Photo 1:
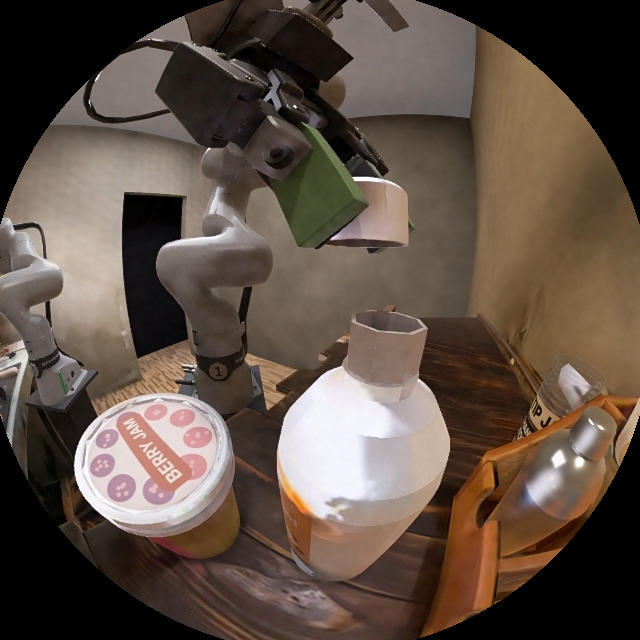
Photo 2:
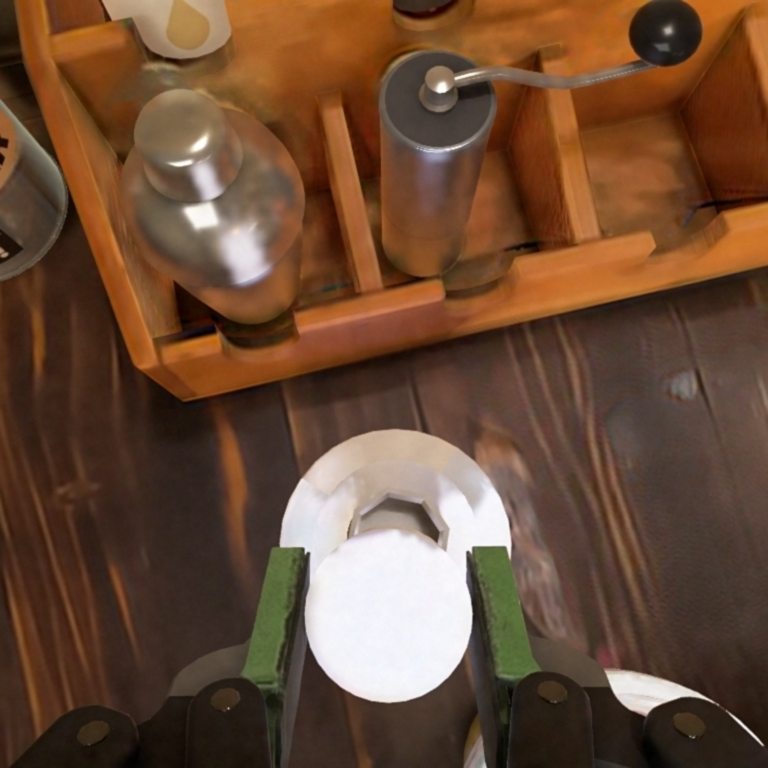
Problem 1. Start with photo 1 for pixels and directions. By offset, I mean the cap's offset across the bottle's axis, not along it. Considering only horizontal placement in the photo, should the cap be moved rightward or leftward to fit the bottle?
It should be moved rightward.

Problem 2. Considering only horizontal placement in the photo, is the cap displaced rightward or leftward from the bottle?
It's displaced leftward.

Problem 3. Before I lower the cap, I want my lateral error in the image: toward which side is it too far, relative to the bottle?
The left.

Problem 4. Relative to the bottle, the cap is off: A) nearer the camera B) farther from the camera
B

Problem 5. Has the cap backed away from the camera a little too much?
Yes

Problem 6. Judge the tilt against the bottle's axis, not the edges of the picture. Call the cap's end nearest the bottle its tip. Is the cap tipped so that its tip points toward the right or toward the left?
Its tip points toward the right.

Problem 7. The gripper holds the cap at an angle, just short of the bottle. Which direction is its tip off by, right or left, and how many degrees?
Right, 3 degrees

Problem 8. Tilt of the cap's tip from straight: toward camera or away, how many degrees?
Toward, 3°
